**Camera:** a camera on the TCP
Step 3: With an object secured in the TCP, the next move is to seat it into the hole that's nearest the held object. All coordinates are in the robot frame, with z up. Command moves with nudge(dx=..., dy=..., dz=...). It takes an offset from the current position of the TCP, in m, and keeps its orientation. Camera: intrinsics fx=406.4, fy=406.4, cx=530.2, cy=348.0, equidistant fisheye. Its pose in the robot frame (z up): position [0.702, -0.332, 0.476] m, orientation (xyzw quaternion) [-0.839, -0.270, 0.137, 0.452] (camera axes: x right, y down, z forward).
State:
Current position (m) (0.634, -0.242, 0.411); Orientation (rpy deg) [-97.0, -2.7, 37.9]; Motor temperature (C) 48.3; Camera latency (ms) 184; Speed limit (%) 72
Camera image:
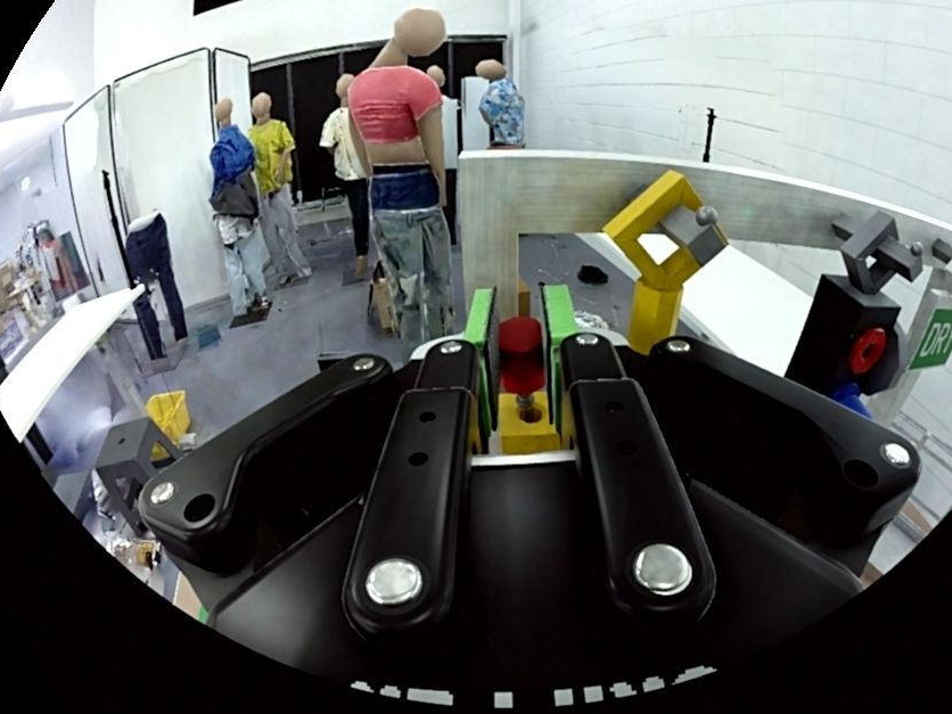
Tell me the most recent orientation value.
[-97.0, -2.7, 37.9]
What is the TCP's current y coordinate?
-0.242
